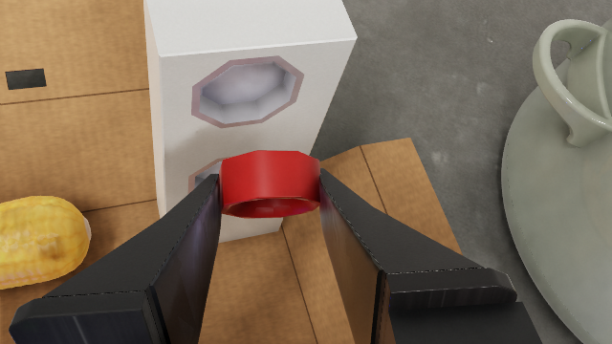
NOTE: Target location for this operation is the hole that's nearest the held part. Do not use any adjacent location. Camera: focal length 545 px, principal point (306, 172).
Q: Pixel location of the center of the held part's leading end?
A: (268, 165)
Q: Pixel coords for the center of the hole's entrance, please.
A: (247, 94)
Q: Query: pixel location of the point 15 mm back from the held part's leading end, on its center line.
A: (270, 208)
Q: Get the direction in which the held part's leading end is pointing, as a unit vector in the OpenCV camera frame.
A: [-0.07, -0.96, 0.27]
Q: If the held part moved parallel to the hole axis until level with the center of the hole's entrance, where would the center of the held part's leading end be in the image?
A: (248, 98)
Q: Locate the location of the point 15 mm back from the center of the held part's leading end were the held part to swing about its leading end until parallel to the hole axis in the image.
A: (280, 204)
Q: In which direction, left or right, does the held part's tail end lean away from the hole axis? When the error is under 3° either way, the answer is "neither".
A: left
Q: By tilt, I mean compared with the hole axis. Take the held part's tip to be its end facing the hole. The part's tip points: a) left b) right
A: b
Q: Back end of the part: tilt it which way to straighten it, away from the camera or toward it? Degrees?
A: Toward the camera, 10°
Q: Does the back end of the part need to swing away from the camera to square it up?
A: No
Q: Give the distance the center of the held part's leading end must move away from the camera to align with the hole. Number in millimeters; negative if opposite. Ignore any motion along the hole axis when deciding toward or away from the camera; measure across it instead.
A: -2.7
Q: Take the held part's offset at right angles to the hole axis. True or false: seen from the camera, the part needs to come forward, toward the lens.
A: True
